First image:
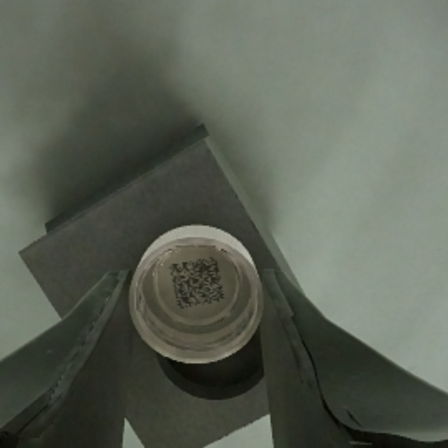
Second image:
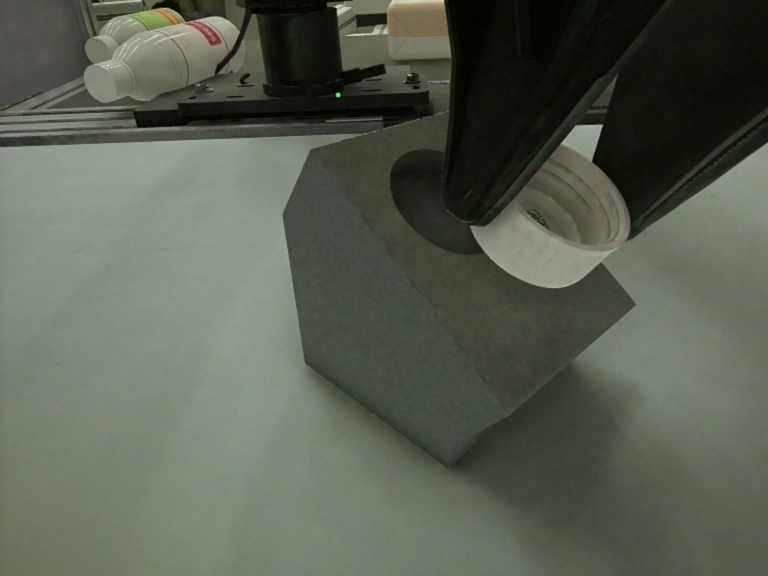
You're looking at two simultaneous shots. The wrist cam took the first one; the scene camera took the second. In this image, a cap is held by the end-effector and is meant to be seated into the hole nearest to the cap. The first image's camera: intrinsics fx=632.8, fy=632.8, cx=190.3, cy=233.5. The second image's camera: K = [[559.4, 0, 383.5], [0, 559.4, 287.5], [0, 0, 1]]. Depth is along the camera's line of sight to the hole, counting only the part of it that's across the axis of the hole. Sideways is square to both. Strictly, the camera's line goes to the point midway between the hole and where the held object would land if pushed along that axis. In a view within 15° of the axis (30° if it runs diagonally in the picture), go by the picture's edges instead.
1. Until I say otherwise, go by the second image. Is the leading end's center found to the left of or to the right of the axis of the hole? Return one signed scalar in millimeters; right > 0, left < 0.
18.8

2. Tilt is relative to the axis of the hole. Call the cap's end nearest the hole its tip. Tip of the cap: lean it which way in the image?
Left

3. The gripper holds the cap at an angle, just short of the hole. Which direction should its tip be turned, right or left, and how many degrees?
Left, 5 degrees

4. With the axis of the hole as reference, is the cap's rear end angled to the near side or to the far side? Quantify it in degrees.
1° to the far side

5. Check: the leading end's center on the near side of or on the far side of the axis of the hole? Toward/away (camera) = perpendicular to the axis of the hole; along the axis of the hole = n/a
Near side

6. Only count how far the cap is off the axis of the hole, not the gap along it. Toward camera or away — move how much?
14.4 mm away from the camera.
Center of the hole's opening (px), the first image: (214, 344)
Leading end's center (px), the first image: (197, 281)
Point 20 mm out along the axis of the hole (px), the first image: (210, 373)
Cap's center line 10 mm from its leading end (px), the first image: (196, 295)
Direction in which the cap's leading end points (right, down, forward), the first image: [0.03, -0.26, 0.96]
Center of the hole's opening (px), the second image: (449, 199)
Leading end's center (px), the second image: (526, 234)
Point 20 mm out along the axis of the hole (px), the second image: (491, 146)
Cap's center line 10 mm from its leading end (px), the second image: (552, 203)
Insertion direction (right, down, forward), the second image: [-0.40, 0.49, 0.78]
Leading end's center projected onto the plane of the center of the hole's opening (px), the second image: (479, 278)
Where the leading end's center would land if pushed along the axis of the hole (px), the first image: (202, 262)

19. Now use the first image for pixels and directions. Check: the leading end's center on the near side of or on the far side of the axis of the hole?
Near side

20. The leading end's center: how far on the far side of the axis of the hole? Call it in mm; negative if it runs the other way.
-22.5

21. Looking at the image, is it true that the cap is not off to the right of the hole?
Yes

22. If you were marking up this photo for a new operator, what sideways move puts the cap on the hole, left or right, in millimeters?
Right, 7.4 mm
